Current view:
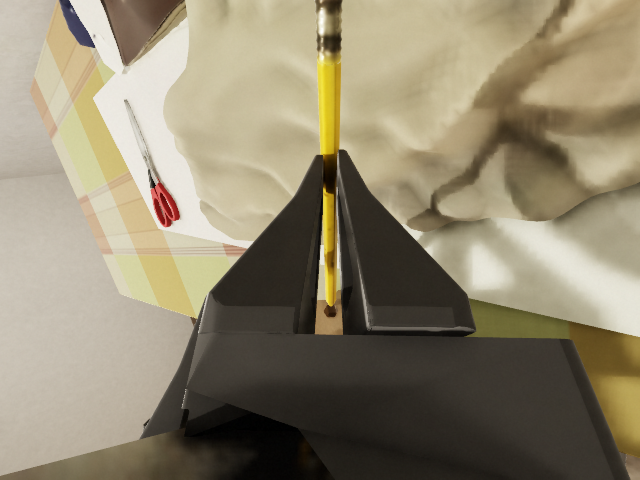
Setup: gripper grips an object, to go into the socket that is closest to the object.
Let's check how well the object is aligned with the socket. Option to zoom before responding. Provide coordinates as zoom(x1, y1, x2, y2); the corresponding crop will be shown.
zoom(280, 250, 380, 350)
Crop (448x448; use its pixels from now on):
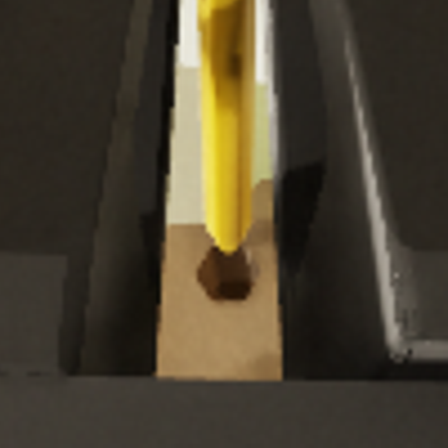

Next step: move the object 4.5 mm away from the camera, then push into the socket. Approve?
No. That move goes the wrong way. Swing the object's rear end 6° left, pivoting on its leading end. Shift the object 4.5 mm toward the camera. Then slide it straight in.
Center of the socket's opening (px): (228,272)
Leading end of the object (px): (228,245)
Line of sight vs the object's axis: 28°
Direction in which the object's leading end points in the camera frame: [0.04, 0.66, 0.75]
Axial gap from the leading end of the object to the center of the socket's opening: 0.9 mm
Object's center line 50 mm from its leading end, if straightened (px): (189,73)
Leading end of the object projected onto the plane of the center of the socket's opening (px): (229,247)
